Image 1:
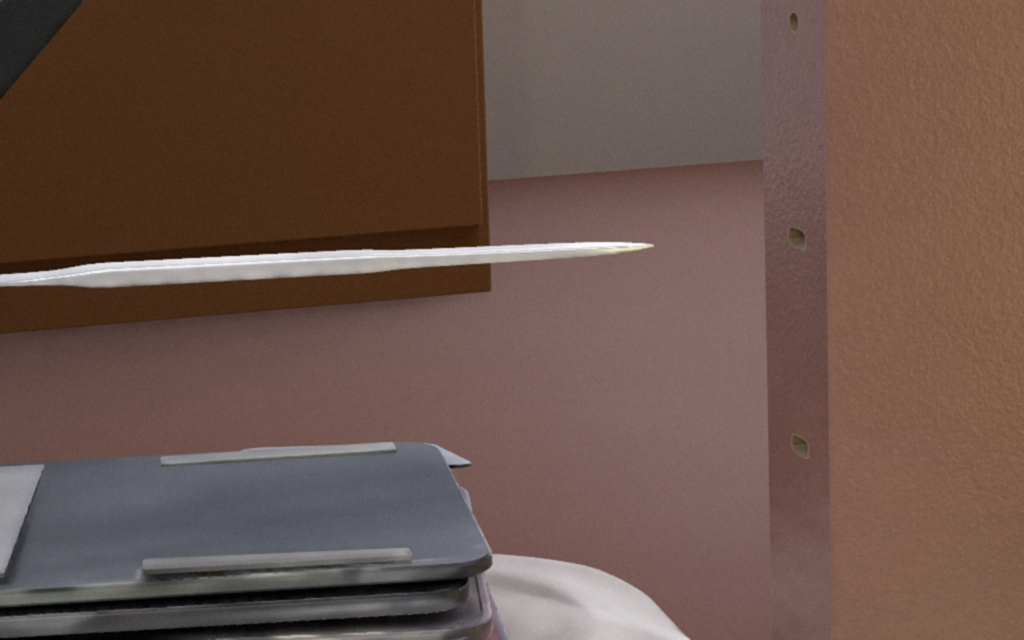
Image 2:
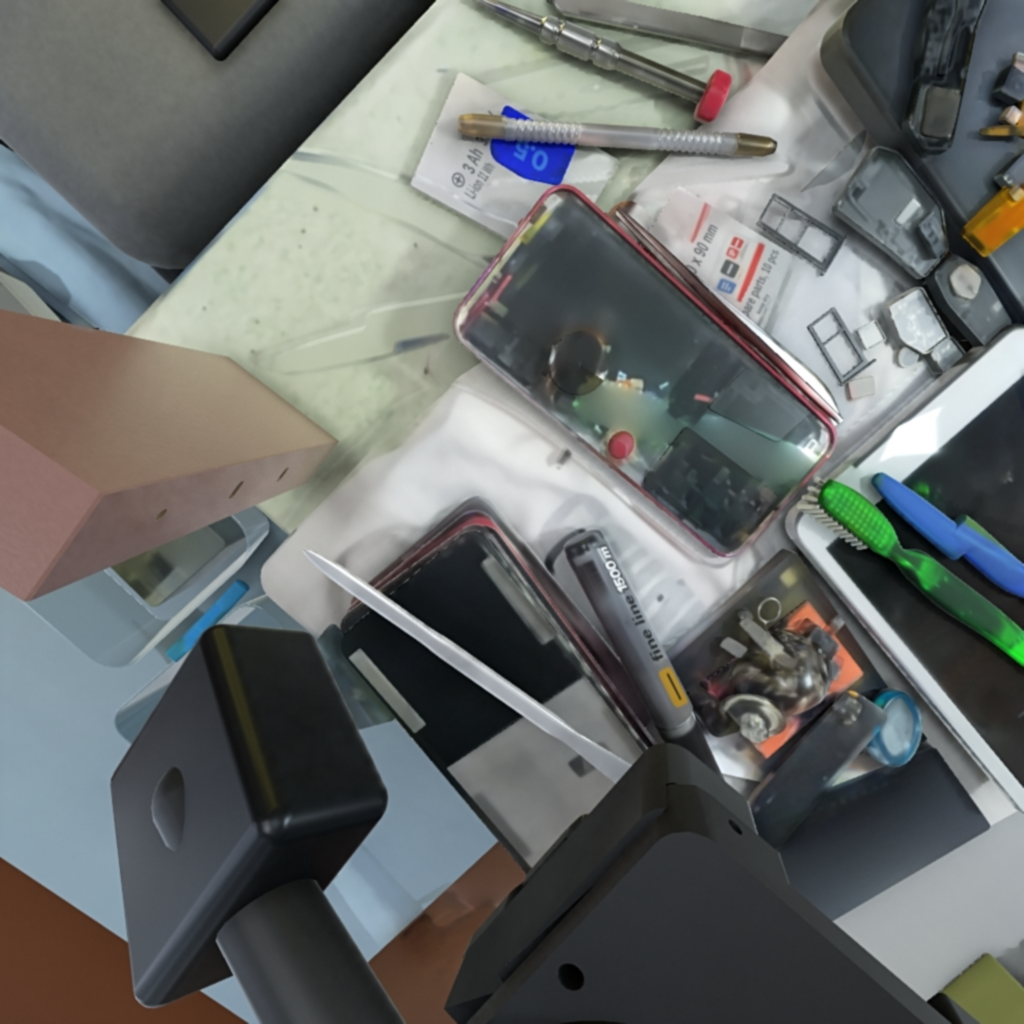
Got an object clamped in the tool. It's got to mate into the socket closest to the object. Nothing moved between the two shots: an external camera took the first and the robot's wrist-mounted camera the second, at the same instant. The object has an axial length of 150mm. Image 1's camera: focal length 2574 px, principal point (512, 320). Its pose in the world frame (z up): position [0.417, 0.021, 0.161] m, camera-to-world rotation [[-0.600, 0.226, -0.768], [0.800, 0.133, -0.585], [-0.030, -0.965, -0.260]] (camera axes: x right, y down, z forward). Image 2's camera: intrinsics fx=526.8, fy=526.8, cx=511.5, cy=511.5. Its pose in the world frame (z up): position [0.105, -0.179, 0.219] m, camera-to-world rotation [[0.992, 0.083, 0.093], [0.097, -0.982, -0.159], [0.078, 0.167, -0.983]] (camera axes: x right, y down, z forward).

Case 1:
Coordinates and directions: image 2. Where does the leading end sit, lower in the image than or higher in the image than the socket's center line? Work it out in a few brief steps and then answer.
Leading end at (303, 549), socket at (236, 489)
Gap along the axis ≈ 26.2 mm
Pushed straight in, it lands at (229, 497)
Its miss has a component of 9.7 px down in the image
Scale that way ≈ 3.49 px/mm
Offset = 9.7 / 3.49 = 2.8 mm
Answer: lower

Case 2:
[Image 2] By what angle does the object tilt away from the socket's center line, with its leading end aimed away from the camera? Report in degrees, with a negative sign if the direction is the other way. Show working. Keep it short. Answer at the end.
If it were straight, the object would be seen about 85° from end-on
It's seen about 81° from end-on
Its tail end leans 85 - 81 = 4° toward the camera, so its leading end points away from the camera
Answer: 4

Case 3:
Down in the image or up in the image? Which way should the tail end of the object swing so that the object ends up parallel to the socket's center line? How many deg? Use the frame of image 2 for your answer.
0°
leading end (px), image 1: (653, 245)
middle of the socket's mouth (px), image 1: (797, 238)
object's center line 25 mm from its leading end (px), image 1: (519, 253)
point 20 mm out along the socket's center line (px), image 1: (692, 250)
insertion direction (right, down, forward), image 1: [0.94, -0.12, 0.32]
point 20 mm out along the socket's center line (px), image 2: (292, 530)
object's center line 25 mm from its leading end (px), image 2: (370, 596)
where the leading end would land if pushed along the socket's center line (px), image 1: (790, 230)
